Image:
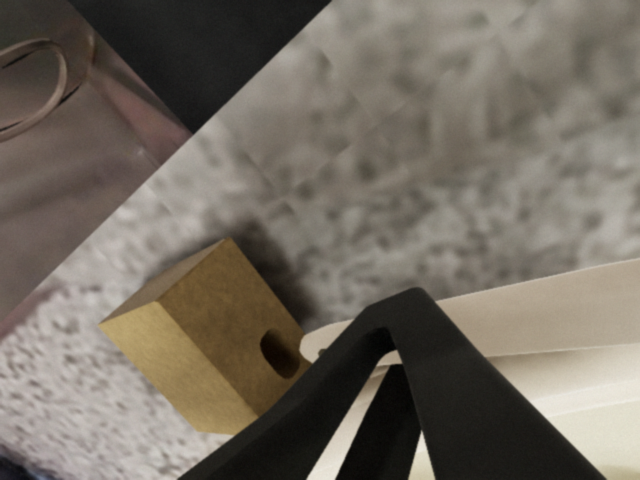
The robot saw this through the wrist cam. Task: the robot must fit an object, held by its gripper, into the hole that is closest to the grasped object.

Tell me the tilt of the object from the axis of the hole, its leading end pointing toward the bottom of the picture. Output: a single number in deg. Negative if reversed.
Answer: 1
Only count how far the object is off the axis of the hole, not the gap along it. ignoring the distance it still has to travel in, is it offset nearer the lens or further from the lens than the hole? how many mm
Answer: further from the lens, 4.9 mm
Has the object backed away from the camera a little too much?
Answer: Yes
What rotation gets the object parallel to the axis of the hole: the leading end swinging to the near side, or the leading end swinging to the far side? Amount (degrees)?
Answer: 1° to the far side
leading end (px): [305, 351]
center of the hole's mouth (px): [280, 353]
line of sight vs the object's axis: 43°
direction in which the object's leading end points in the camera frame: [-0.70, 0.28, 0.66]
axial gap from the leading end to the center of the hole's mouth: 4.5 mm
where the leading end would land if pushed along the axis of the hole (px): [294, 352]
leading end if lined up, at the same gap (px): [291, 352]
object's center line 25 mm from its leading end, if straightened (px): [376, 341]
